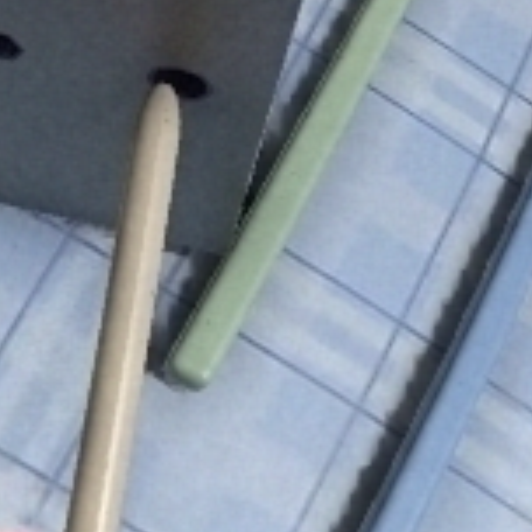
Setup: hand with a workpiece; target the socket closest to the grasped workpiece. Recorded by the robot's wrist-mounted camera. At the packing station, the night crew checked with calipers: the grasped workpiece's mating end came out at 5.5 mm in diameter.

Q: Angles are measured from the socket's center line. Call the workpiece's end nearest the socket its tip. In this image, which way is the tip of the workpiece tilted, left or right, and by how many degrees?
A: Left, 5 degrees

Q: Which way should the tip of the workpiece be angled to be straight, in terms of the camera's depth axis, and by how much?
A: Away from the camera, 7°

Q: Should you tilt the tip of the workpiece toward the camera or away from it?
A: away

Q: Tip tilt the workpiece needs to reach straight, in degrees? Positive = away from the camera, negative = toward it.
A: +7°

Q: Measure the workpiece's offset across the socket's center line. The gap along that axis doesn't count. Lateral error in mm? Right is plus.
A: -1.7 mm
